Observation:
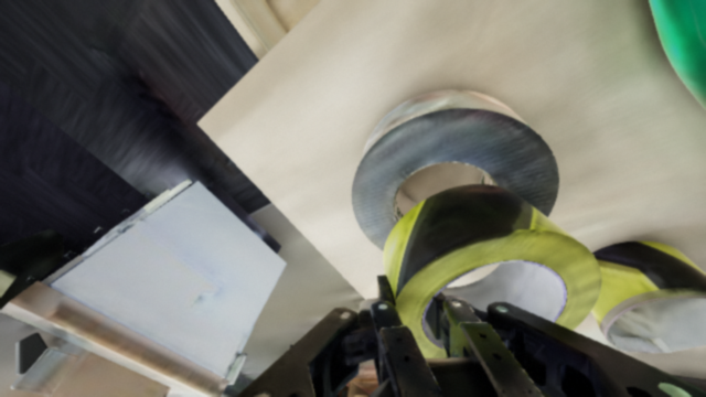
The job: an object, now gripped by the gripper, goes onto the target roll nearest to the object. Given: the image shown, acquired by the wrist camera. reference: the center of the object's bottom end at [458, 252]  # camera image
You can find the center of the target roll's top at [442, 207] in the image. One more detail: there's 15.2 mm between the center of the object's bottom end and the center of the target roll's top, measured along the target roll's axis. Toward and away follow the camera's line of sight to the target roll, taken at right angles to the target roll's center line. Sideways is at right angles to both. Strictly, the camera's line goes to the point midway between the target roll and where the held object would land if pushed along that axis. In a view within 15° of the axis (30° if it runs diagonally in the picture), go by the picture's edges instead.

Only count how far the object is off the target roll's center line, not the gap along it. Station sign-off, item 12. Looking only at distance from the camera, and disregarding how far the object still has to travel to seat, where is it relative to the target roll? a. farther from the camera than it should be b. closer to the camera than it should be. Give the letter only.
a

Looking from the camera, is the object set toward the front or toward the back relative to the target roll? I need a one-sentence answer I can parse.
It is set toward the back.

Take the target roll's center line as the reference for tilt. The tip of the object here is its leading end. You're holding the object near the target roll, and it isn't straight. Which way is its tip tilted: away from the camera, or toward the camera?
away

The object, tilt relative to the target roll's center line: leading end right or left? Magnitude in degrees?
left, 13°

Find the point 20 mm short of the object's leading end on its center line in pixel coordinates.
[470, 272]

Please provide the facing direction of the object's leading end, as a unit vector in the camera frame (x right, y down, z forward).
[-0.01, -0.48, 0.88]

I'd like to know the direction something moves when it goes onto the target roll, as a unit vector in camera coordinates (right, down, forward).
[0.19, -0.59, 0.79]

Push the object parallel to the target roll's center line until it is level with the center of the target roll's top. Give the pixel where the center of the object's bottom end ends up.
[455, 237]
